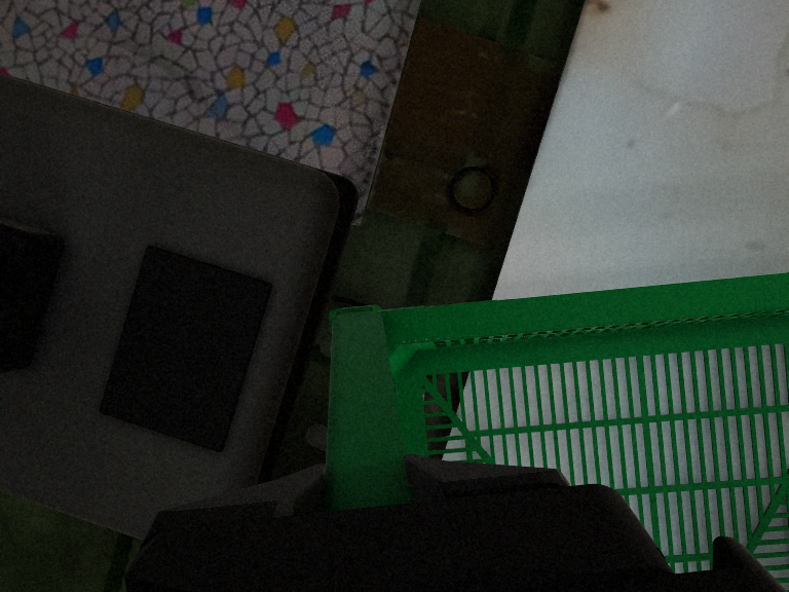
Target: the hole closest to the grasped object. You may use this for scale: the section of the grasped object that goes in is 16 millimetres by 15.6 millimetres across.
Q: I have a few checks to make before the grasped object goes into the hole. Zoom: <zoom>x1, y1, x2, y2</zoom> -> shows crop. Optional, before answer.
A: <zoom>280, 300, 390, 410</zoom>
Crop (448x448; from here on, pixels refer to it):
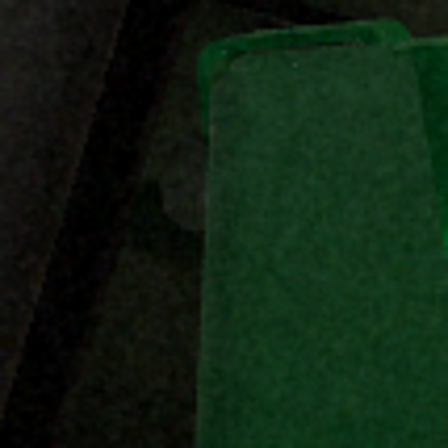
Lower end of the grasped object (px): (316, 125)
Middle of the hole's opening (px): (298, 128)
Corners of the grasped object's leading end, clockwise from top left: (229, 54), (391, 41), (402, 195), (242, 208)
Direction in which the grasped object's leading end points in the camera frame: [-0.06, -0.25, 0.97]
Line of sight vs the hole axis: 8 deg

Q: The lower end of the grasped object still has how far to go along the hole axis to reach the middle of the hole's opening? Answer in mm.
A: Hard to tell when looking along the axis: roughly 0 to 18 mm. A side view would settle it.
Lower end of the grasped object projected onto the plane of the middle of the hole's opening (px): (322, 122)

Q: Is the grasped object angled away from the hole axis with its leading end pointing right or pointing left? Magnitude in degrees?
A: 8 deg left

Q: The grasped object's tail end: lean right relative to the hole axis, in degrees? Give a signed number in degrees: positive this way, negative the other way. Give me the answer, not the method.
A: +8

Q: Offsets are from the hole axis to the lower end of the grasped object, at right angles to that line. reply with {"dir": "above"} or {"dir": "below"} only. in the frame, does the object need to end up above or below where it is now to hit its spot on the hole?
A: {"dir": "below"}

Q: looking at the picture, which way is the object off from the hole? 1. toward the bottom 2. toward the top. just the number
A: 2

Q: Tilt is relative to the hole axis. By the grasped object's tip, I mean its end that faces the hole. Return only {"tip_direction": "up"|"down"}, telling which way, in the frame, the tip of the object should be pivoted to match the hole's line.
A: {"tip_direction": "down"}
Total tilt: 16 deg
